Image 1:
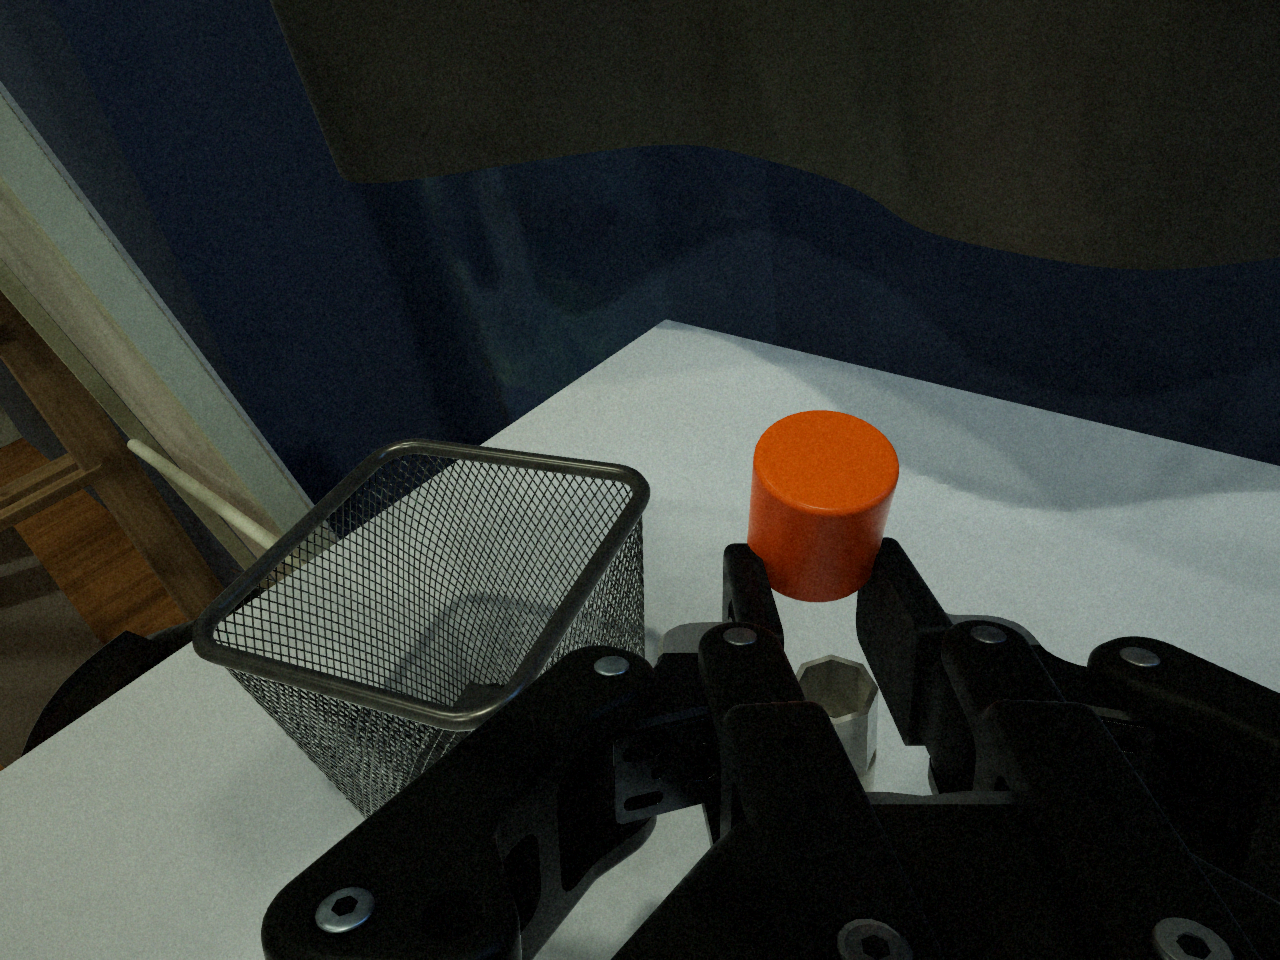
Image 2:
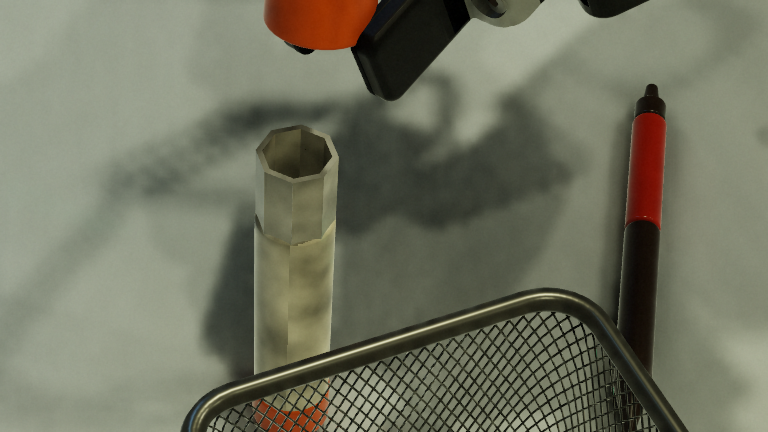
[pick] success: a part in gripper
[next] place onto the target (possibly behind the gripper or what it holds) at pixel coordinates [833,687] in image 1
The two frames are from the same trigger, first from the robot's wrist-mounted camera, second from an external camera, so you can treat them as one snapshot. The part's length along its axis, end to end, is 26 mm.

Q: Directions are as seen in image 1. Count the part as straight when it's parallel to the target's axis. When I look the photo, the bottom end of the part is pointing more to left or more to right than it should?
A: left
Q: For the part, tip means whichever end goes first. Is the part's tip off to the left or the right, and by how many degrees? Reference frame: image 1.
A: The left, 7°
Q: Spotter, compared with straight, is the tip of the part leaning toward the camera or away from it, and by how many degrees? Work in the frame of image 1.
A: Away from the camera, 10°
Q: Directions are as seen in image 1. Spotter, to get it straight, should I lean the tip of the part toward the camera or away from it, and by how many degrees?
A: Toward the camera, 10°
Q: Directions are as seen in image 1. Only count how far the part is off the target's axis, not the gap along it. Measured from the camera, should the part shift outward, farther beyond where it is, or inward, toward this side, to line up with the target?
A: Outward
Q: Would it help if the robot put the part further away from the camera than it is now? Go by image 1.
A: Yes
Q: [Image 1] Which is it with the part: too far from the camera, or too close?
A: Too close to the camera, 1.9 mm.
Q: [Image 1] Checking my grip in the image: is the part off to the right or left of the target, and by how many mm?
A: Left, 3.9 mm
